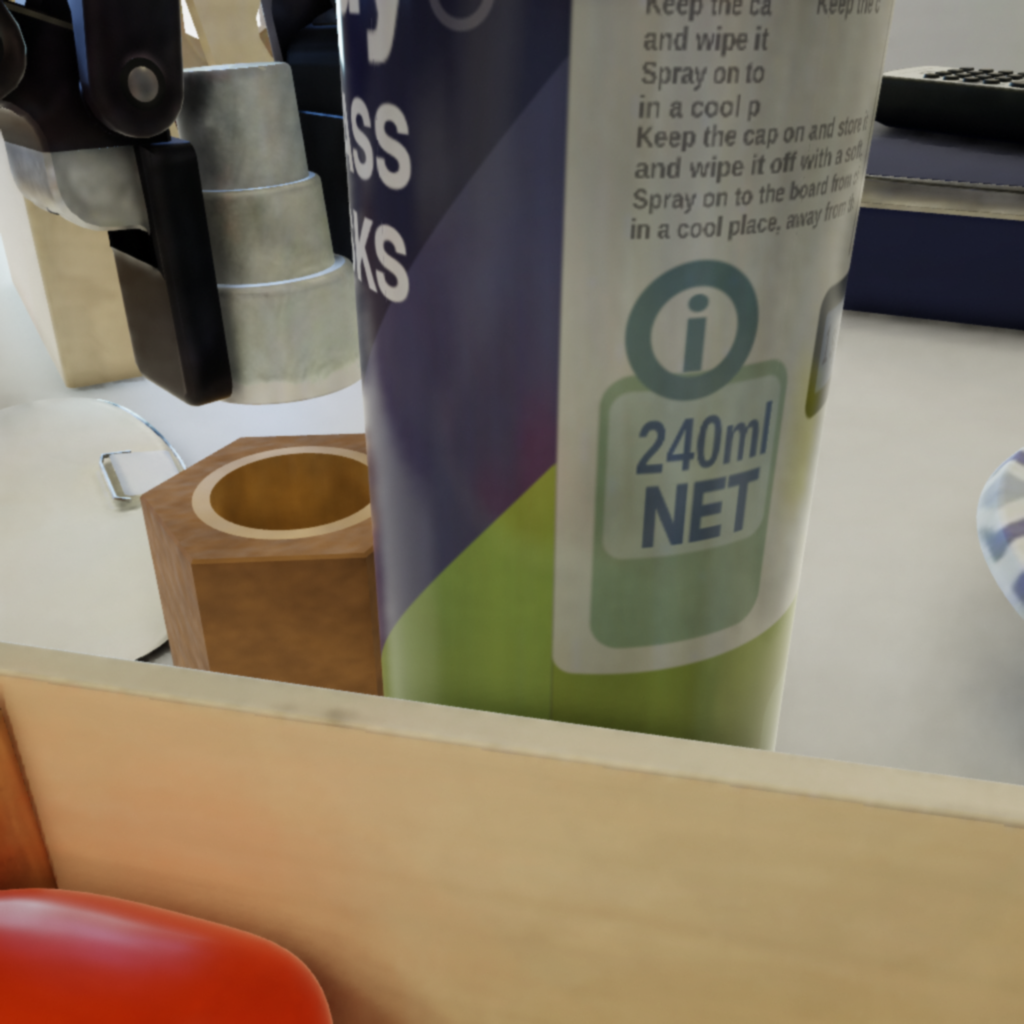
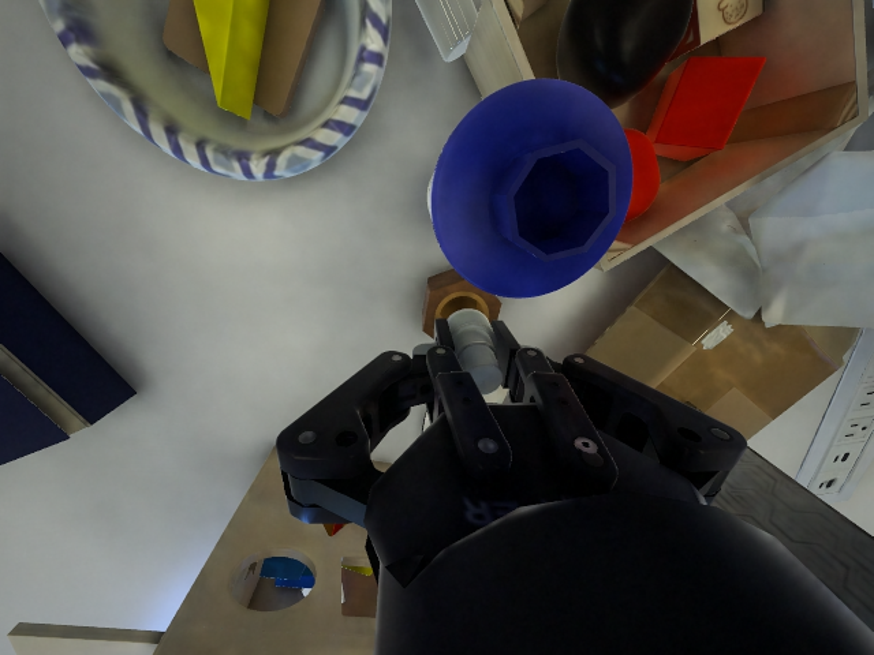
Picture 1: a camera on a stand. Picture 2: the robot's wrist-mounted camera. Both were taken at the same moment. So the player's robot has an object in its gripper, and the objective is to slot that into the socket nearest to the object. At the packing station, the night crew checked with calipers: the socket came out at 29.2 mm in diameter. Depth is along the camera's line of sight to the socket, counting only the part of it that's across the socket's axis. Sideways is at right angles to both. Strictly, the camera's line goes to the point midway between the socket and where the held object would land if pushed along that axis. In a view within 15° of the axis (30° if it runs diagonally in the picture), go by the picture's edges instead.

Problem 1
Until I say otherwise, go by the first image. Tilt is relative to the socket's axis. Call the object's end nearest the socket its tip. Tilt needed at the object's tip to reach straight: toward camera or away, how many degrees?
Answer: Away, 3°
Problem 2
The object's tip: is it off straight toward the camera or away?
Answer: Toward, by 3°.
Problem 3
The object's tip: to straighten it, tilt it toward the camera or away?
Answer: Away, by 3°.
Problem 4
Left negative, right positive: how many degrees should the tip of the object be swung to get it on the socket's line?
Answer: -2°
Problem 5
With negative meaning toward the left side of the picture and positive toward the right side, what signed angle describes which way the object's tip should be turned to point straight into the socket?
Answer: -2°
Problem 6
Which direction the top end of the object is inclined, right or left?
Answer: It is inclined to the left.
